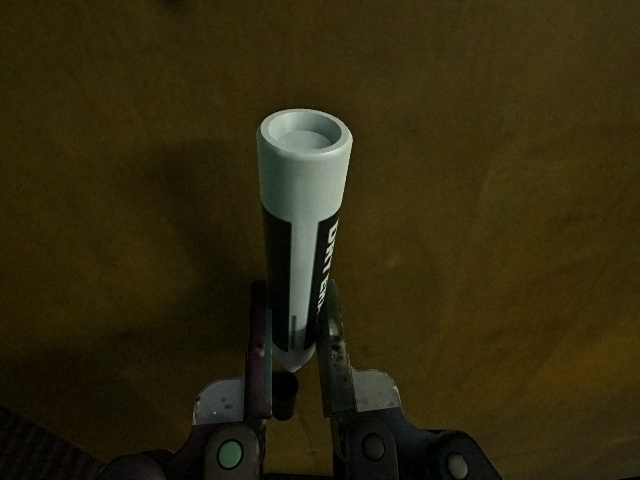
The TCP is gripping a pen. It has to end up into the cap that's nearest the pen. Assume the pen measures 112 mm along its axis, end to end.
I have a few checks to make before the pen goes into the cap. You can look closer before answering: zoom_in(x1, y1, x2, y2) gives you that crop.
zoom_in(210, 290, 340, 420)
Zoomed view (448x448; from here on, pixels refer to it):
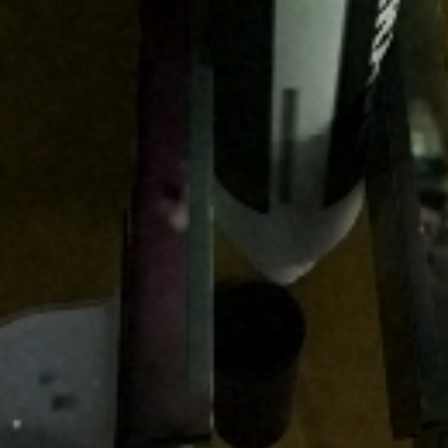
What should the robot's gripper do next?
Swing the pen's tail end 8 degrees away from the camera, pivoting on its leading end. Shift the pen 3 mm left and 2 mm away from the camera. Then guide it straight in.
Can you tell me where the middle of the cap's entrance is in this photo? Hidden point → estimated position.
[254, 329]
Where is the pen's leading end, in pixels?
[283, 264]
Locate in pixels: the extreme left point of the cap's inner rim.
[212, 329]
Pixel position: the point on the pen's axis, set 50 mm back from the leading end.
[294, 64]
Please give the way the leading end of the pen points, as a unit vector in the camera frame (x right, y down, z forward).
[-0.09, 0.67, 0.74]
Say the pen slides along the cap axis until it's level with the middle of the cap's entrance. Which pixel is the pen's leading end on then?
[278, 342]
